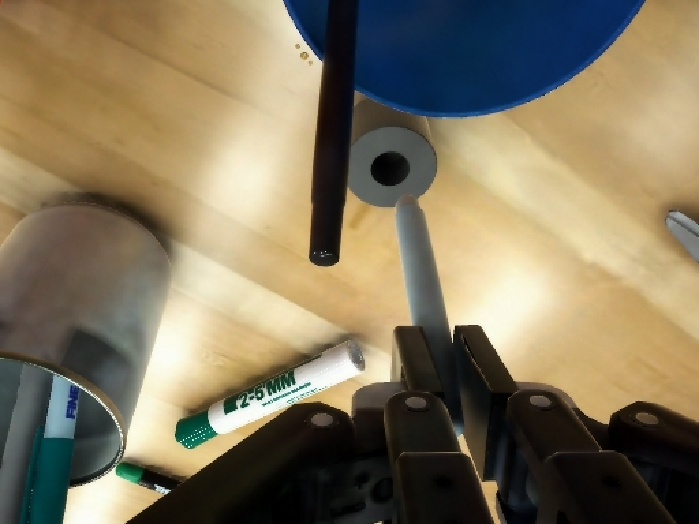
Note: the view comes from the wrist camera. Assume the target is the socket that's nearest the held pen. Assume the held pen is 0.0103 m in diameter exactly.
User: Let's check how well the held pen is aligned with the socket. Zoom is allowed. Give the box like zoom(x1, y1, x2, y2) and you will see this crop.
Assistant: zoom(330, 120, 490, 280)
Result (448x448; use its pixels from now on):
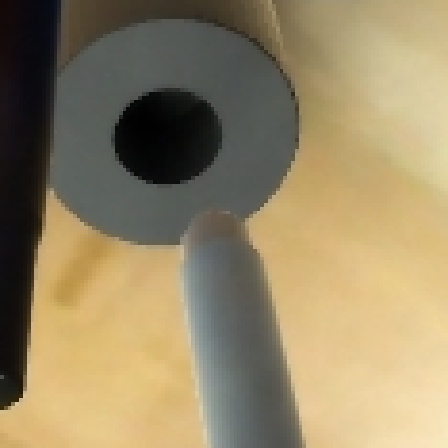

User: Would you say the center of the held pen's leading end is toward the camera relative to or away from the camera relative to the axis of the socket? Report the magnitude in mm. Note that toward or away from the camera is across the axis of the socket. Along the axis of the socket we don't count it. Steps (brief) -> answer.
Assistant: Leading end at (209, 208), socket at (167, 137)
Gap along the axis ≈ 15.7 mm
Pushed straight in, it lands at (200, 145)
Its miss has a component of 12.0 px away from the camera
Scale that way ≈ 6.59 px/mm
Offset = 12.0 / 6.59 = 1.8 mm
Answer: Away, 1.8 mm

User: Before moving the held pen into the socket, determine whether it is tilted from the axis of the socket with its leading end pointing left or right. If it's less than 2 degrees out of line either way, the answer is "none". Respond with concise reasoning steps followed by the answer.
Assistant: Leading end at (209, 208)
30 mm back along its center line: (236, 351)
If it were straight, that would be at (232, 352)
The difference has a component of 5.1 px right
At about 8.98 px/mm, that's 5.1 / 8.98 = 0.6 mm
Its rear end leans asin(0.6 / 30) = 1° that way, so its leading end points left
Answer: none
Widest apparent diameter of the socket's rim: 110 px
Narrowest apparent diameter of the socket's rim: 95 px
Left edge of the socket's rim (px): (113, 146)
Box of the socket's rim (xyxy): [112, 89, 222, 184]
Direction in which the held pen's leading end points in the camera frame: [-0.03, -0.61, 0.79]
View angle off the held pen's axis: 33 degrees
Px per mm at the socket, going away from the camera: 6.6
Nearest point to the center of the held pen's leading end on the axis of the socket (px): (175, 201)
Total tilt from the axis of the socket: 1 degree
